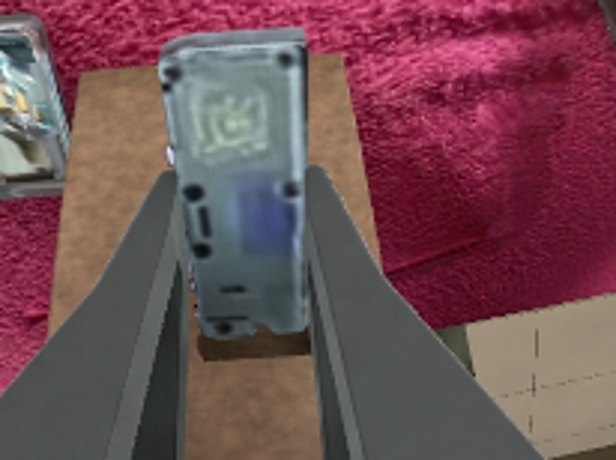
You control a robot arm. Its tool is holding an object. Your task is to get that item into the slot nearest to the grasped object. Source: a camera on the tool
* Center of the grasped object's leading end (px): (253, 331)
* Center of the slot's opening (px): (257, 340)
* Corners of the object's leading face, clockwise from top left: (208, 324), (299, 319), (300, 337), (207, 342)
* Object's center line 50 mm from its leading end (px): (235, 127)
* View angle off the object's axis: 39°
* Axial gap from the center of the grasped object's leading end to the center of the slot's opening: 15.9 mm
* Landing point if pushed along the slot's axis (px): (257, 368)

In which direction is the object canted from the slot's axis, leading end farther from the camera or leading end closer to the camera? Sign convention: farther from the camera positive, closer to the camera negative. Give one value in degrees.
-9

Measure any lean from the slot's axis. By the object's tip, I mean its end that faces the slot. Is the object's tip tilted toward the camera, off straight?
Yes.

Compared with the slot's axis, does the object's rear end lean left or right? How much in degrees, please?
0°

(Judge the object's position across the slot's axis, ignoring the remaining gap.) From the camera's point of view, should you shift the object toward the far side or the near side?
The far side

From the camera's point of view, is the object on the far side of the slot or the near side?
The near side
